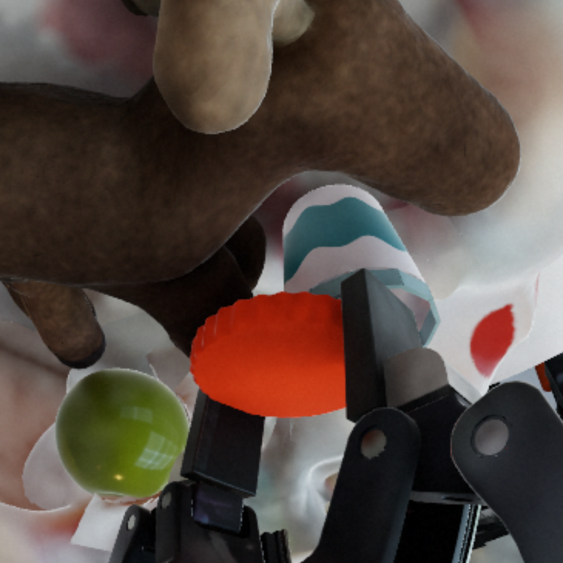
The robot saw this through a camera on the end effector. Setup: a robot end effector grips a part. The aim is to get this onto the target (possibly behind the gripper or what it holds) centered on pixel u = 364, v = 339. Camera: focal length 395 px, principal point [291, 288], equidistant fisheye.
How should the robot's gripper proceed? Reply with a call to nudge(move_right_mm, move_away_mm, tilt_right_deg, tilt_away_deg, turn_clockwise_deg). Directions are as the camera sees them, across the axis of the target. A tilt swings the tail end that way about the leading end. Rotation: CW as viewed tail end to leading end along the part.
nudge(21.0, 6.6, 4, 0, 0)
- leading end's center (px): [290, 354]
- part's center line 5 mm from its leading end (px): [290, 370]
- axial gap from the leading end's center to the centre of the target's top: 4.4 mm
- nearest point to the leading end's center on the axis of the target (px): [368, 352]
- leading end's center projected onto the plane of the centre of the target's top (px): [288, 340]
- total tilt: 4°
